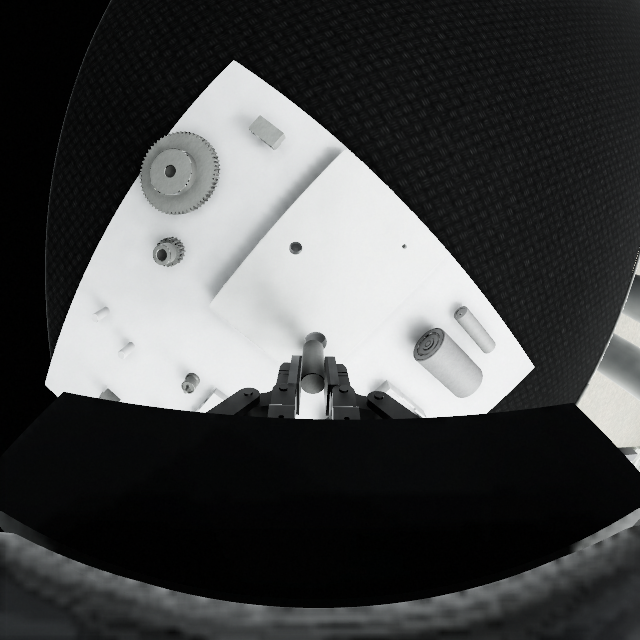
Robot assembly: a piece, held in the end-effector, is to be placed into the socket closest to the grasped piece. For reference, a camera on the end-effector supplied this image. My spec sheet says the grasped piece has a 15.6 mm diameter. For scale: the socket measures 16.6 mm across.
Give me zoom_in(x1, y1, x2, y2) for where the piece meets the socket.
zoom_in(280, 320, 380, 420)
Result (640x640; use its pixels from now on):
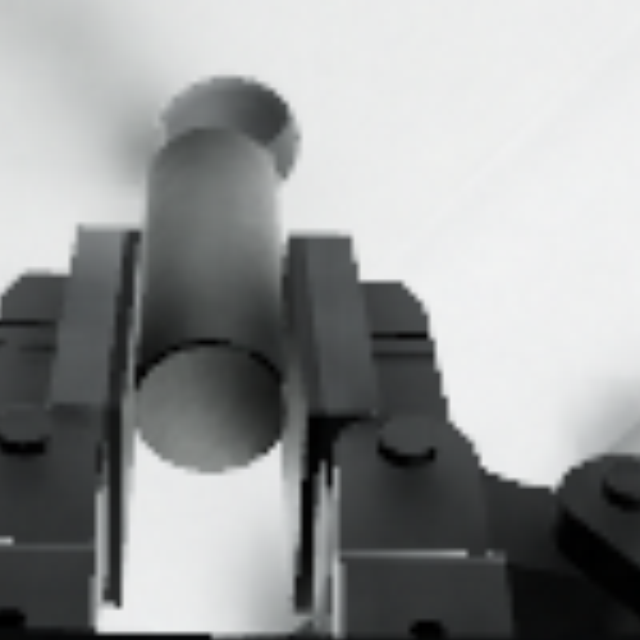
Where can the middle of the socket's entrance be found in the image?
x=227, y=142
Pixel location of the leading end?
x=212, y=184
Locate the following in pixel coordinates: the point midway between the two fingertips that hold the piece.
x=211, y=343
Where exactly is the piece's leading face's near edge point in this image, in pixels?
x=211, y=124
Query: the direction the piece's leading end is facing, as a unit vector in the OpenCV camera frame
[-0.01, -0.36, 0.93]
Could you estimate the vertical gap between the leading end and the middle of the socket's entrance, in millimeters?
0.9 mm
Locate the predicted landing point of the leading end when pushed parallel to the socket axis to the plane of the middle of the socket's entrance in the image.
x=212, y=181
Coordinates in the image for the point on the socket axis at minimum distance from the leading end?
x=227, y=145
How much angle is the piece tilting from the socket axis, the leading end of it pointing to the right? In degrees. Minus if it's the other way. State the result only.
1
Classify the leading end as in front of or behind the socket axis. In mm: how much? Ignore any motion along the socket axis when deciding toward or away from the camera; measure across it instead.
behind, 5.1 mm
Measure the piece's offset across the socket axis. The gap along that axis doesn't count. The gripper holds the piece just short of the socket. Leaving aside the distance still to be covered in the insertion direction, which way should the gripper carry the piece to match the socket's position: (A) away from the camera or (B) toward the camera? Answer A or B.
B
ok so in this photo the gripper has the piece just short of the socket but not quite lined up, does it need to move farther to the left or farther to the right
farther to the right
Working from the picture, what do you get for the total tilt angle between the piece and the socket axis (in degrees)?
1 degree
